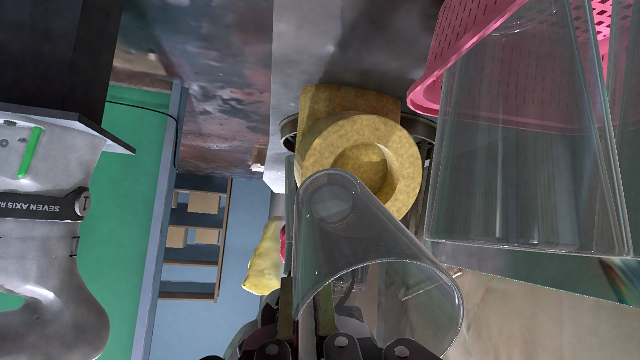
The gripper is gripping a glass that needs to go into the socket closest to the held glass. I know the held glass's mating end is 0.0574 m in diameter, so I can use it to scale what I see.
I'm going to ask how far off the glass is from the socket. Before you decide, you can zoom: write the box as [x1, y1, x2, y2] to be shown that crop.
[190, 20, 530, 360]
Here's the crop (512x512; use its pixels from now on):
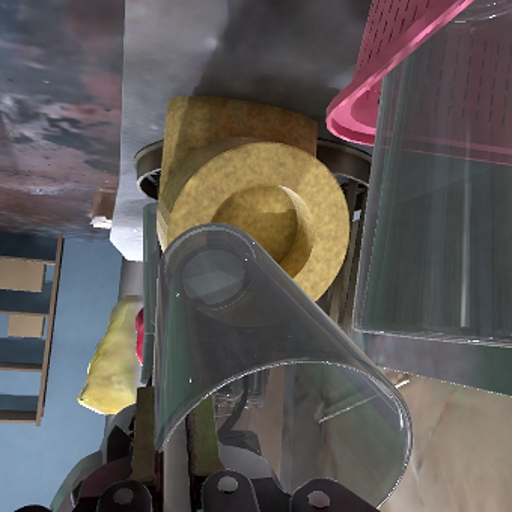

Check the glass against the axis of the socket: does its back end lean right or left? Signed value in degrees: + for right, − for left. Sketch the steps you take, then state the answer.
Leading end at (211, 271)
50 mm back along its center line: (231, 326)
If it were straight, that would be at (237, 311)
The difference has a component of 5.5 px left
At about 2.41 px/mm, that's 5.5 / 2.41 = 2.3 mm
Its back end leans asin(2.3 / 50) = 3° that way, so its leading end points right
Final answer: -3

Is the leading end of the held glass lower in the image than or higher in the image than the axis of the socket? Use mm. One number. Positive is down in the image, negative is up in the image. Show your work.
Leading end at (211, 271), socket at (261, 239)
Gap along the axis ≈ 5.6 mm
Pushed straight in, it lands at (208, 267)
Its miss has a component of 25.4 px down in the image
Scale that way ≈ 1.86 px/mm
Offset = 25.4 / 1.86 = 13.7 mm
Final answer: 13.7

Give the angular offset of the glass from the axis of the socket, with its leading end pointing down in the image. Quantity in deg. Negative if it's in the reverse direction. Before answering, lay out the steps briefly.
Leading end at (211, 271)
50 mm back along its center line: (231, 326)
If it were straight, that would be at (237, 311)
The difference has a component of 14.7 px down in the image
At about 2.28 px/mm, that's 14.7 / 2.28 = 6.4 mm
Its back end leans asin(6.4 / 50) = 7° that way, so its leading end points up in the image
Final answer: -7
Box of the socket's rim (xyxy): [206, 183, 314, 292]
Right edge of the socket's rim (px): (314, 236)
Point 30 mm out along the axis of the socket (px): (282, 256)
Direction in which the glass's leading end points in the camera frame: [-0.14, -0.39, 0.91]
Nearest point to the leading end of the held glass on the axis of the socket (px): (265, 242)
